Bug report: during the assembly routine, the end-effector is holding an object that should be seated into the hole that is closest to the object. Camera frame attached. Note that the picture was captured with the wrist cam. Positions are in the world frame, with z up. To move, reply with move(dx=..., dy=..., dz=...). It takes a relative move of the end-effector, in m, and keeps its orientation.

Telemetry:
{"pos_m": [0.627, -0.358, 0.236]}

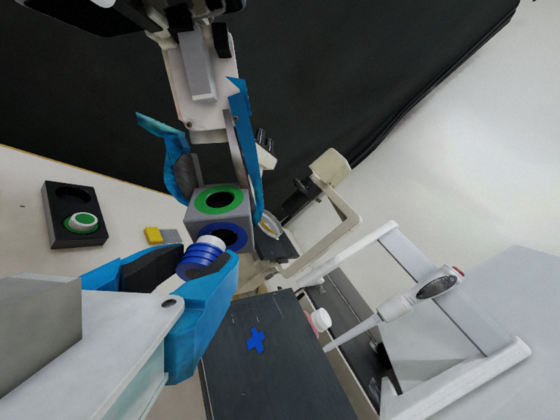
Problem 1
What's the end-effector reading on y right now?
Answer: -0.358 m
